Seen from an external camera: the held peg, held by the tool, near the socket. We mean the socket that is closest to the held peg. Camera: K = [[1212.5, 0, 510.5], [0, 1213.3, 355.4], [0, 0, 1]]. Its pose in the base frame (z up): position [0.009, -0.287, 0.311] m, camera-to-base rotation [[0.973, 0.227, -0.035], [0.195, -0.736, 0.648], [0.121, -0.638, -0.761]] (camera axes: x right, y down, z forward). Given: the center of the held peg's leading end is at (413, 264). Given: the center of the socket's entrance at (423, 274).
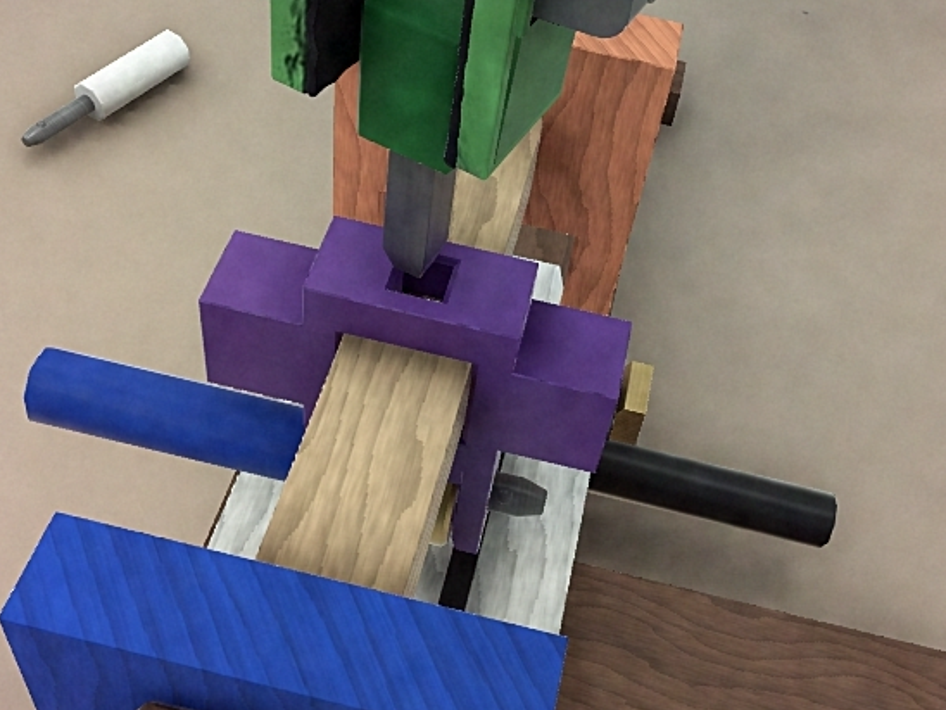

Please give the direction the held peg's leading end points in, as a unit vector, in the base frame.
[-0.01, 0.00, -1.00]
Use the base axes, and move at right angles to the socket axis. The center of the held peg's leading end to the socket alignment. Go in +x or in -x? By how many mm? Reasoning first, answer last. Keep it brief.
Move right ≈ 1.8 mm, along [0.98, 0.18, 0.00]
Move away from the camera ≈ -1.0 mm, along [-0.18, 0.98, 0.00]
x: 1.8 × 0.98 + -1.0 × -0.18 = 1.9 mm
=> +x, 1.9 mm
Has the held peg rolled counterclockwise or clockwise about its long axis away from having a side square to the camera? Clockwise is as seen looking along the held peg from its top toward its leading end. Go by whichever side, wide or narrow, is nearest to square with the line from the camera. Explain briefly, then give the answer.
Across its leading end, its midline runs from (397, 256) to (428, 271)
Square to the camera, that would run from (395, 262) to (431, 266)
So it's rolled about 26° clockwise
=> Clockwise
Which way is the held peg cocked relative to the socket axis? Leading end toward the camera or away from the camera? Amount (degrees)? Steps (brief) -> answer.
Leading end at (413, 264)
30 mm back along its center line: (427, 121)
If it were straight, that would be at (425, 121)
The difference has a component of 0.0 px away from the camera
At about 4.41 px/mm, that's 0.0 / 4.41 = 0.0 mm
Its top leans asin(0.0 / 30) = 0° that way
=> 0°
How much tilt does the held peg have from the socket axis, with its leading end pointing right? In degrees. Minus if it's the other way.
0
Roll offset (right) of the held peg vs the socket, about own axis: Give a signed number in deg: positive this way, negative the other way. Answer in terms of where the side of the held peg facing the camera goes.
-16
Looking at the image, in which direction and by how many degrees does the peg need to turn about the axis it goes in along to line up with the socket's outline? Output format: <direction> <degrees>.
counterclockwise 16
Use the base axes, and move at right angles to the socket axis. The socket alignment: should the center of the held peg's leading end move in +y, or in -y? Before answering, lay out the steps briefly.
Move right ≈ 1.8 mm, along [0.98, 0.18, 0.00]
Move away from the camera ≈ -1.0 mm, along [-0.18, 0.98, 0.00]
y: 1.8 × 0.18 + -1.0 × 0.98 = -0.7 mm
=> -y
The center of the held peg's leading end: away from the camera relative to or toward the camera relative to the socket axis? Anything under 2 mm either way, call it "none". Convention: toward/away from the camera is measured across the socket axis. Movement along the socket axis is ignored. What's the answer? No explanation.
none
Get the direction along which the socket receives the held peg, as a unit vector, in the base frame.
[0.00, 0.00, -1.00]
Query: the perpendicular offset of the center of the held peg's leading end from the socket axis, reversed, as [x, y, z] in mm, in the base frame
[2.0, -0.7, 0.0]
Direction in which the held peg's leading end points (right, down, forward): [-0.13, 0.64, 0.76]
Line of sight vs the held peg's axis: 44°
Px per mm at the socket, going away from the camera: 4.4
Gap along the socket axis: 1.1 mm
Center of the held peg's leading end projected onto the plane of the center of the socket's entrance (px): (412, 268)
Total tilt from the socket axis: 0°
